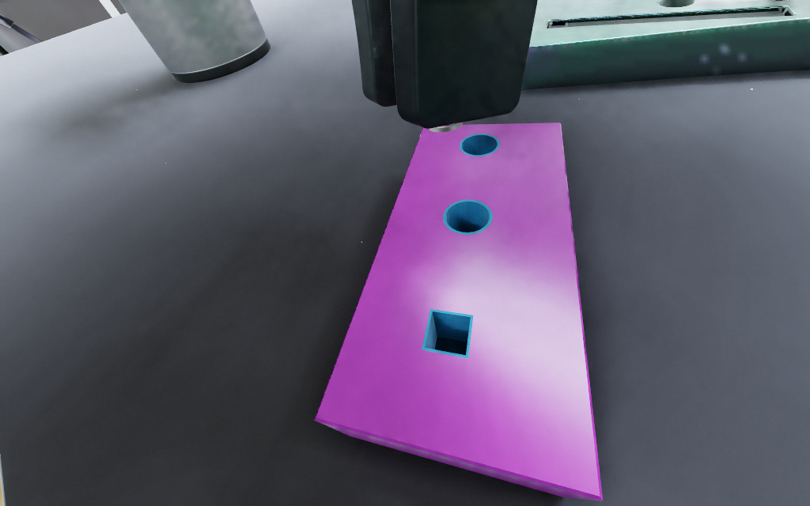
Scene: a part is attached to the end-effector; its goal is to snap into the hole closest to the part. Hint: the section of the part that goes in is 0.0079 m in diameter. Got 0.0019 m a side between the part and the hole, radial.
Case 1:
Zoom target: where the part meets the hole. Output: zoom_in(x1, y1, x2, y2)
zoom_in(360, 110, 540, 290)
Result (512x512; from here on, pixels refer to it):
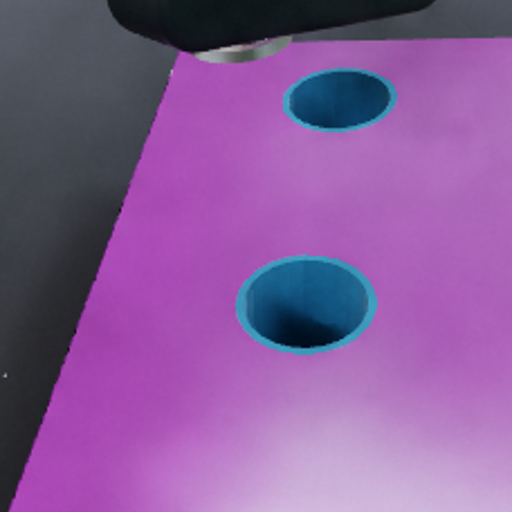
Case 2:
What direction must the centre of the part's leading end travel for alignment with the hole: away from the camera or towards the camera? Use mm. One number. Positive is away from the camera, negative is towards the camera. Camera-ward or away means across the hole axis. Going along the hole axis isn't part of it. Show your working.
Leading end at (239, 39), hole at (305, 302)
Gap along the axis ≈ 25.5 mm
Pushed straight in, it lands at (253, 283)
Its miss has a component of 21.1 px away from the camera
Scale that way ≈ 7.31 px/mm
Offset = 21.1 / 7.31 = 2.9 mm
Final answer: -2.9
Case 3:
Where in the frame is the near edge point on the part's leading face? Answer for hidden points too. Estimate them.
(238, 63)
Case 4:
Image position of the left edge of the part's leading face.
(187, 45)
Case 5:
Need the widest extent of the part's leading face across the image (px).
106 px
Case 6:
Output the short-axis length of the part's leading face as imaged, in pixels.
44 px
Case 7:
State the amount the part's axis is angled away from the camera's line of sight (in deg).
67 deg
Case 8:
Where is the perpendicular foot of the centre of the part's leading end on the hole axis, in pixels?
(306, 54)
